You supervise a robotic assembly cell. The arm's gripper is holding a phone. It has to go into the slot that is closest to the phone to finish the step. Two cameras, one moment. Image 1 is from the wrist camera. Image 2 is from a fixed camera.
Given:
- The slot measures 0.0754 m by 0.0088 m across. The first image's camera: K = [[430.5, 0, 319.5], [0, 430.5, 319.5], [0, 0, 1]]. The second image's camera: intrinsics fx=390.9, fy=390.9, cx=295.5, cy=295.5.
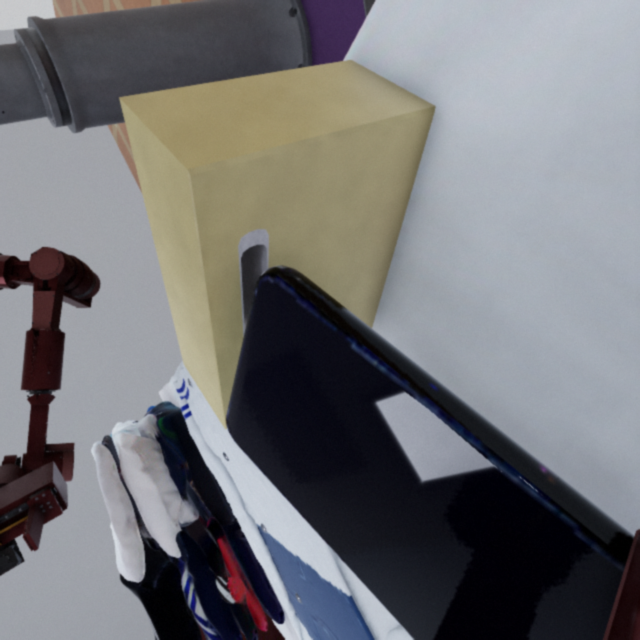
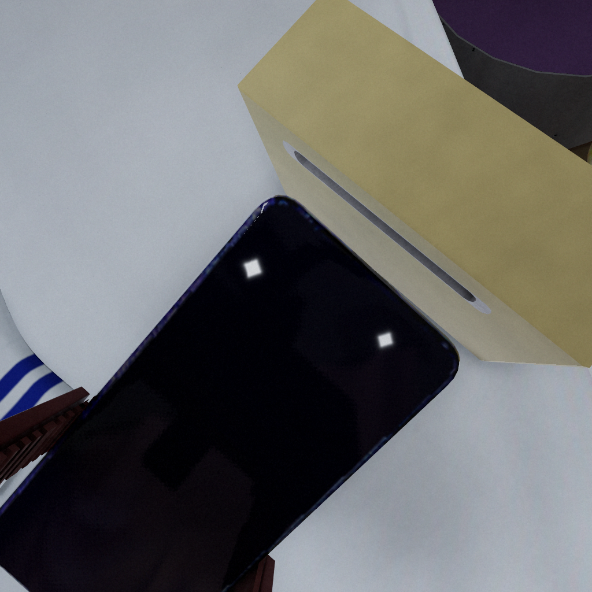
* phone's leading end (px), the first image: (244, 353)
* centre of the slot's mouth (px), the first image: (255, 329)
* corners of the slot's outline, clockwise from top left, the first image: (240, 250), (266, 241), (266, 381), (248, 391)
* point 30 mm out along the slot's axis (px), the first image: (304, 389)
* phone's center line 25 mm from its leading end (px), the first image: (301, 408)
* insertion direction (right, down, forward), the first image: [-0.59, -0.64, 0.49]
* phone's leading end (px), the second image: (376, 271)
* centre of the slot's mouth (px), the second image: (378, 223)
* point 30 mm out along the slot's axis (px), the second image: (315, 291)
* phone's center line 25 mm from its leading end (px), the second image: (316, 334)
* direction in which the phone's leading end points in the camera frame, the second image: [0.67, -0.73, -0.16]
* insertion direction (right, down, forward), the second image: [0.68, -0.73, 0.00]
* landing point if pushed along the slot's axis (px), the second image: (411, 233)
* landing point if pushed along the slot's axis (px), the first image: (221, 322)

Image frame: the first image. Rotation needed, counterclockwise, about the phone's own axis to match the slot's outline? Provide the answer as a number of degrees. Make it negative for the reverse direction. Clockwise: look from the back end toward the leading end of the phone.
13

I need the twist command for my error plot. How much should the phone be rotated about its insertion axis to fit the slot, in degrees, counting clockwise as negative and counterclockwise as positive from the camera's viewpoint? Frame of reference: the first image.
13°

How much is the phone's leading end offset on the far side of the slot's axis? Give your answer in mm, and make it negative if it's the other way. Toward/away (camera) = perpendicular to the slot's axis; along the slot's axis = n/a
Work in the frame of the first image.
-15.0

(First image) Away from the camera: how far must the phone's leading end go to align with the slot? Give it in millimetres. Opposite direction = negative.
15.0

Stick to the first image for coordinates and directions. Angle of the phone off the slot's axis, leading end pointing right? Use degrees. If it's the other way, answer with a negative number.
-8

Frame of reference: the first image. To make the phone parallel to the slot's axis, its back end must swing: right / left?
left

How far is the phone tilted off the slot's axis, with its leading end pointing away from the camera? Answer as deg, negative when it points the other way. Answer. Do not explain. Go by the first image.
-5

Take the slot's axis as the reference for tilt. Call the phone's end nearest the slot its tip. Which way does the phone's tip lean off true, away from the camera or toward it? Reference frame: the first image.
Toward

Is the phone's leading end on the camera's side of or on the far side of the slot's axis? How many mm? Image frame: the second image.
14.1 mm to the camera's side
